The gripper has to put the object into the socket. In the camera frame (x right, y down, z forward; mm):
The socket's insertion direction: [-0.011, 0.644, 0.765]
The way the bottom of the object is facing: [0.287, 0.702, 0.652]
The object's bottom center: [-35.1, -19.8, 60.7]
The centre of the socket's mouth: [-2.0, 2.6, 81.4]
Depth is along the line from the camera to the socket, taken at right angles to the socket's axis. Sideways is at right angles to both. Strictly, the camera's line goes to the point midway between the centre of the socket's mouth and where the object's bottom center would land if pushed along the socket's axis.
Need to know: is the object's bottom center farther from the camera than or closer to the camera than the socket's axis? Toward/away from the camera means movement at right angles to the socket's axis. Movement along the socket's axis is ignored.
farther

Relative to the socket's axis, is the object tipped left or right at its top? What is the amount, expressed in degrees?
left, 14°

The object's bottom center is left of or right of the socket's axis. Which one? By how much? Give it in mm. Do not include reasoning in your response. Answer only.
left, 30.4 mm

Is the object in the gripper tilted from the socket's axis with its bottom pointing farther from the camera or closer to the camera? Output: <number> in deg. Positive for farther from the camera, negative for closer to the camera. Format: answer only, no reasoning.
-12
